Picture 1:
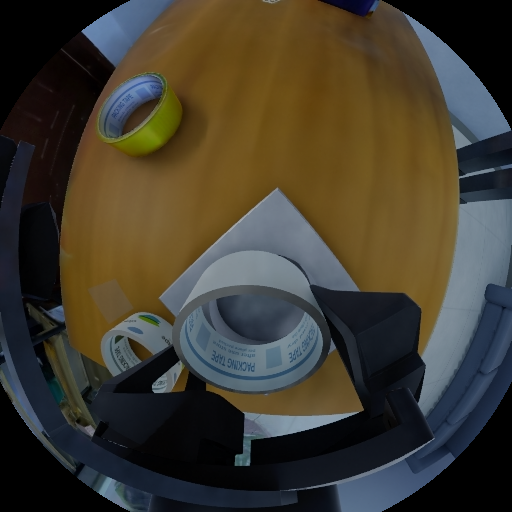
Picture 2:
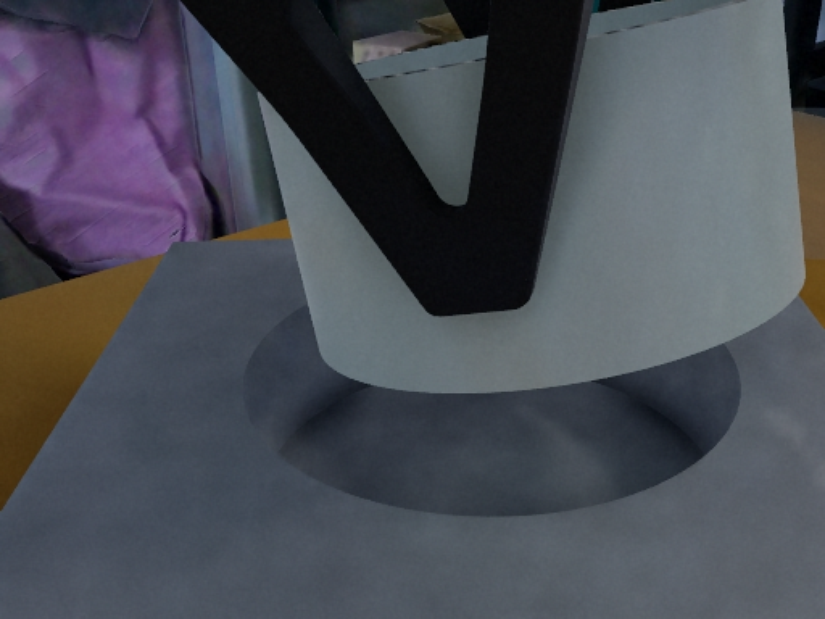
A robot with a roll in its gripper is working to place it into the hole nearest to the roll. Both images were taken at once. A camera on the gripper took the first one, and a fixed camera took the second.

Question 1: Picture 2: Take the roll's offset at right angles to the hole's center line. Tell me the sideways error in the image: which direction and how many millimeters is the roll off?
Right, 11.4 mm

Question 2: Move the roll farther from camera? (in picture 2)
No

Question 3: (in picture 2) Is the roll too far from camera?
Yes

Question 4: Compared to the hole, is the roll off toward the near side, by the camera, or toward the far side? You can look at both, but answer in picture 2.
Toward the far side, 3.2 mm.

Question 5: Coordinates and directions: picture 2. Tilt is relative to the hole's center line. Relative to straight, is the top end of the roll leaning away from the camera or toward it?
It leans 9 degrees away from the camera.

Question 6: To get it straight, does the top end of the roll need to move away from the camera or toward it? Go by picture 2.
Toward

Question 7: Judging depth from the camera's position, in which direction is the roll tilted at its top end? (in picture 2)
Away from the camera's position

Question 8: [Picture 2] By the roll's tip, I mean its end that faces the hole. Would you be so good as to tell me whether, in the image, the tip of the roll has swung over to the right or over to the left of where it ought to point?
It has swung 10° over to the right.

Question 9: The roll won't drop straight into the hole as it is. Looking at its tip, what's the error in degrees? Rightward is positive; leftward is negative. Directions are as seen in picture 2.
+10°
